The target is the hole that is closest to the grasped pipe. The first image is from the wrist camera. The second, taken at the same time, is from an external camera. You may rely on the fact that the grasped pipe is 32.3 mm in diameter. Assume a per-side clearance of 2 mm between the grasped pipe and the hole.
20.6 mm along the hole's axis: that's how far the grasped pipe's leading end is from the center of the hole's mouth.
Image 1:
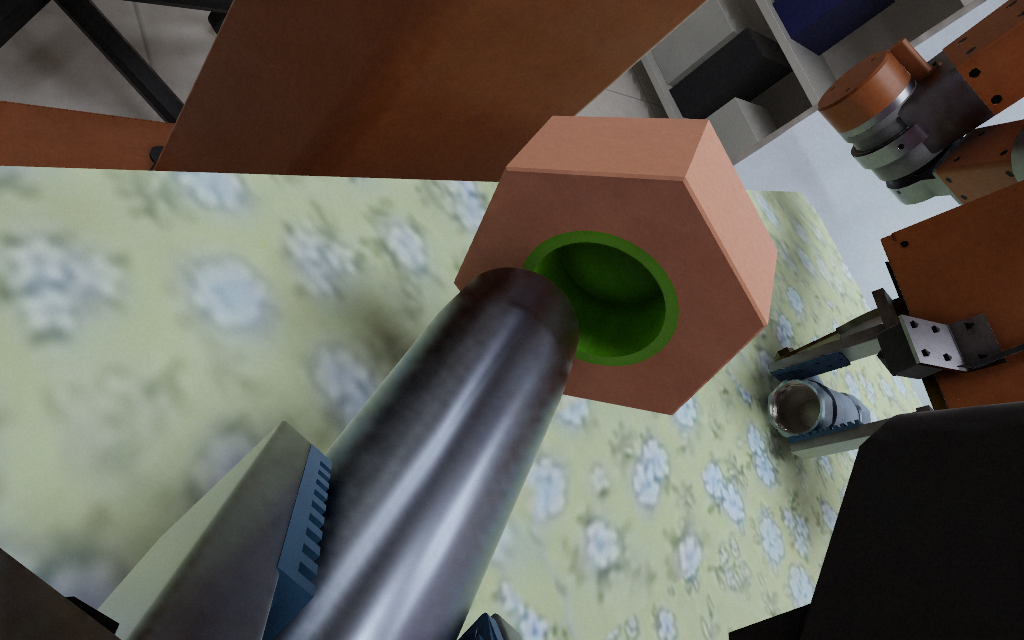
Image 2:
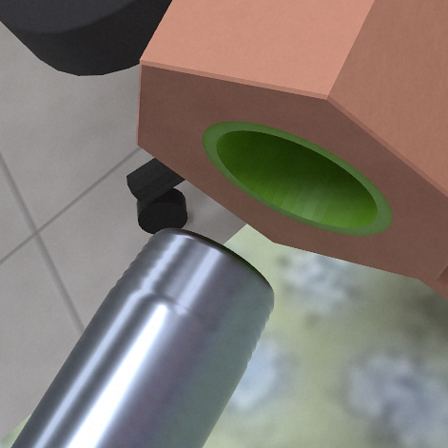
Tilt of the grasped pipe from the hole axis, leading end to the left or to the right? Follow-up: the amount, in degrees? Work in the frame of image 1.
Left, 1 degree

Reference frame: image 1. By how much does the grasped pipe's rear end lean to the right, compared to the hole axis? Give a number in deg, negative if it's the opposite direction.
1

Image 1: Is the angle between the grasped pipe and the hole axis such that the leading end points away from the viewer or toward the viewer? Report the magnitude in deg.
Away, 5 degrees

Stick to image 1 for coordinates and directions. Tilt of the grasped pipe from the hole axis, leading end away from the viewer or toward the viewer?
Away

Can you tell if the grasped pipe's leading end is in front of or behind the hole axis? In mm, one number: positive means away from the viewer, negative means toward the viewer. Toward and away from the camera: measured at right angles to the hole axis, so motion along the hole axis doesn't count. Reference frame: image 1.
-1.5

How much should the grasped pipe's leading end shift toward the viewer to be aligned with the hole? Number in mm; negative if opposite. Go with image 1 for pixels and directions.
-1.5
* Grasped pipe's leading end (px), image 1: (520, 319)
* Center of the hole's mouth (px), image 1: (595, 303)
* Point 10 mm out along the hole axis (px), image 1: (584, 325)
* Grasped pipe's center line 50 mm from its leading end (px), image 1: (428, 471)
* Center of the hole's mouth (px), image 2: (296, 181)
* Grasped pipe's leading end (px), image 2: (215, 267)
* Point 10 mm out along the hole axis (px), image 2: (276, 222)
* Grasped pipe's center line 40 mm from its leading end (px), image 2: (117, 431)
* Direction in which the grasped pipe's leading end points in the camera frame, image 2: [0.45, -0.80, 0.40]
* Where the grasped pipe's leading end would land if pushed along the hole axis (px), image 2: (256, 185)
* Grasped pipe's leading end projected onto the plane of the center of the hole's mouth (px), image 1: (549, 272)

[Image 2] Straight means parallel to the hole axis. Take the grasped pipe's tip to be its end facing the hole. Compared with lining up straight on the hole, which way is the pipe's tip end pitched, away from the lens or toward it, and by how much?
Away from the lens, 2°

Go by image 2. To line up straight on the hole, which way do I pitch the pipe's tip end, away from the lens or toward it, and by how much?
Toward the lens, 2°

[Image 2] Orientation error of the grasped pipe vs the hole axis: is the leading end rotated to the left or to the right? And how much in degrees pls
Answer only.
Right, 4 degrees

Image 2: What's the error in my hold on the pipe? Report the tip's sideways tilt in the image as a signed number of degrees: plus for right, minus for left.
4°
